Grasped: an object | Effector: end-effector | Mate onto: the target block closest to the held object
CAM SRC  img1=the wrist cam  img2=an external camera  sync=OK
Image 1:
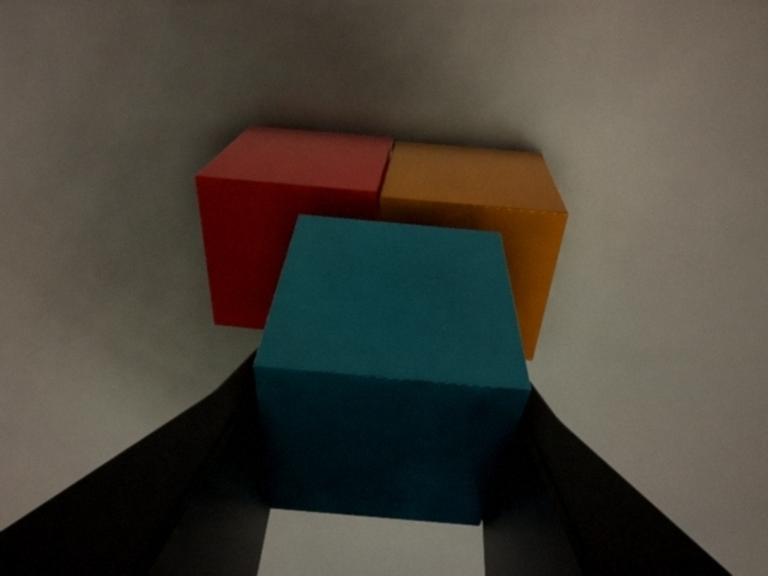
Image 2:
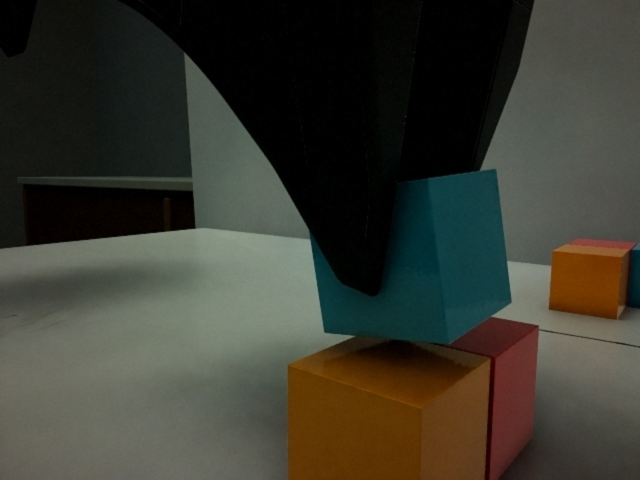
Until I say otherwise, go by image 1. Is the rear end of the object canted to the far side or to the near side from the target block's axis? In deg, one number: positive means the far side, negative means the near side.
8.4
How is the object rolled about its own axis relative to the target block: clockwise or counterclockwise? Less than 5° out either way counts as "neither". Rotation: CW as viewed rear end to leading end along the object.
neither
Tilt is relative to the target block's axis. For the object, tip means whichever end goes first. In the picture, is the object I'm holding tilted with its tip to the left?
Yes
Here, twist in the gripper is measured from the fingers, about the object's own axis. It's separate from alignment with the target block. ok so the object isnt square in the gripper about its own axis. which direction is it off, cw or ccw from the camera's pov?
cw
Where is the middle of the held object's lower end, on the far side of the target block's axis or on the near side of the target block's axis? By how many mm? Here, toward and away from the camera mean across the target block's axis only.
0 mm
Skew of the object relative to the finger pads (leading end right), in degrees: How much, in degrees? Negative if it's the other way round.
-0.8
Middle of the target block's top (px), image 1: (461, 285)
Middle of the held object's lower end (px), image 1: (391, 298)
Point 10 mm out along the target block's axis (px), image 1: (462, 309)
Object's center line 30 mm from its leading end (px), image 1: (385, 409)
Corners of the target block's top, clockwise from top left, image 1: (379, 195), (570, 212), (533, 362), (371, 345)
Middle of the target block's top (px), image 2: (391, 360)
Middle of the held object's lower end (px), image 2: (418, 318)
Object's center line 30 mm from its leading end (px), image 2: (405, 216)
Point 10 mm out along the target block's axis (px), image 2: (391, 324)
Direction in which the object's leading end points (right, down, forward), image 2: [0.15, 0.99, 0.08]
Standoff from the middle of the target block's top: 8 mm
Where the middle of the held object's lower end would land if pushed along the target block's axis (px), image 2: (418, 345)
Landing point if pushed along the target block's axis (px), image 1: (394, 279)
